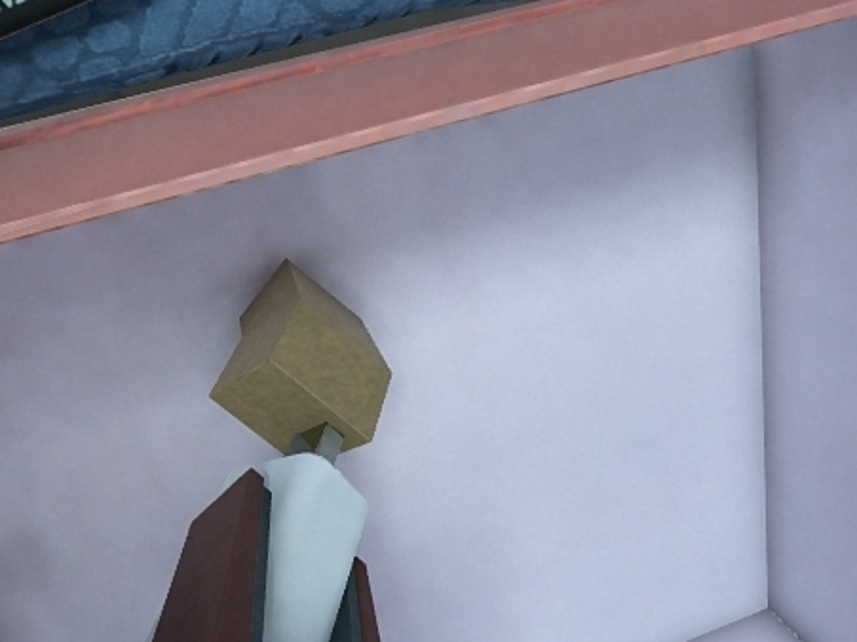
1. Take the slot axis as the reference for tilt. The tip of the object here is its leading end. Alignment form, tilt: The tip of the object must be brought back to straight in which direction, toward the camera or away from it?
The tip must be brought back 3° toward the camera.

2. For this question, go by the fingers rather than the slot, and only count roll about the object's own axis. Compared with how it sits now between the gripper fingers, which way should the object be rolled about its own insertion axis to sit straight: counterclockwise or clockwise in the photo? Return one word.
counterclockwise

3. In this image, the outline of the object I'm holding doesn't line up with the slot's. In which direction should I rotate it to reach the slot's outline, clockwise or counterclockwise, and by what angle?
Counterclockwise, 9°.

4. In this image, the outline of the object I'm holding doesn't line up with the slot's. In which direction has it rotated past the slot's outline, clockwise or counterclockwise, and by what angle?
Clockwise, 9°.

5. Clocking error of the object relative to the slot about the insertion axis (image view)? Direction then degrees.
CW 9 deg

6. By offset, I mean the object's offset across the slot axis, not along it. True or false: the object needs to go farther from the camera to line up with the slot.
True
